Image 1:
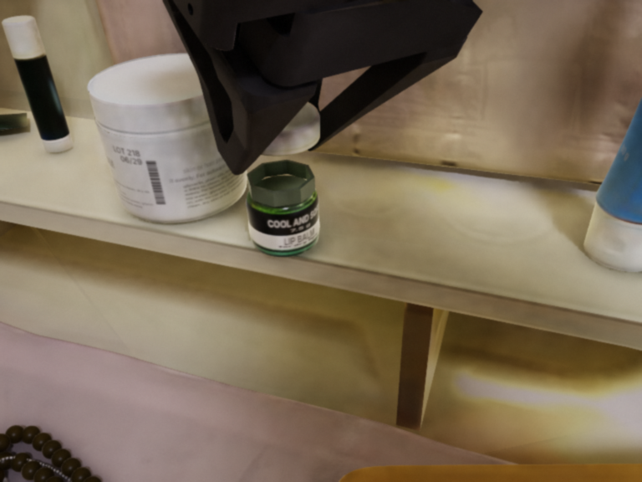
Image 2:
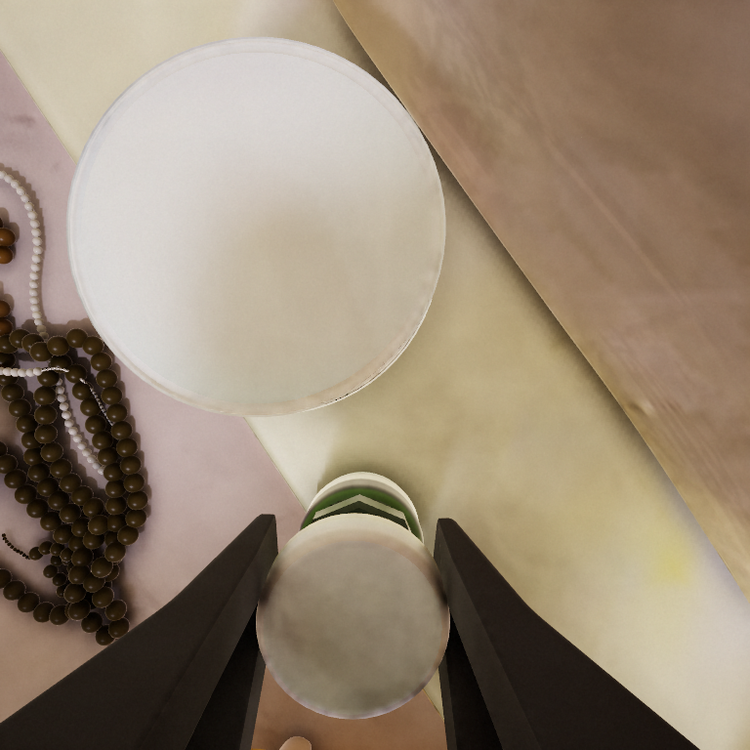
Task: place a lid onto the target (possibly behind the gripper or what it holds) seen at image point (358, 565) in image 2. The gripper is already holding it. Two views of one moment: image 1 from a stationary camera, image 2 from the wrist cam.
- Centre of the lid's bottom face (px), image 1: (277, 135)
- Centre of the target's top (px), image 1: (280, 175)
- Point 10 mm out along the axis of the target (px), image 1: (278, 152)
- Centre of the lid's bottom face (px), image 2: (354, 601)
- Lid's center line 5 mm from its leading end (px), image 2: (353, 615)
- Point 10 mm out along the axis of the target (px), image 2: (357, 583)
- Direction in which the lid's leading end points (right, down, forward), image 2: [-0.01, -0.07, 1.00]
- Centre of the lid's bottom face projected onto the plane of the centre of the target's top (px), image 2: (357, 567)
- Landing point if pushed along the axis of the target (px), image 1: (280, 176)
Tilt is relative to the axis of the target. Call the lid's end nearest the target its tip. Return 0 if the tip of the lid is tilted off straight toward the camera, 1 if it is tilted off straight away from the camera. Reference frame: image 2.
0
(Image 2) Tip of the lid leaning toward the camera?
Yes
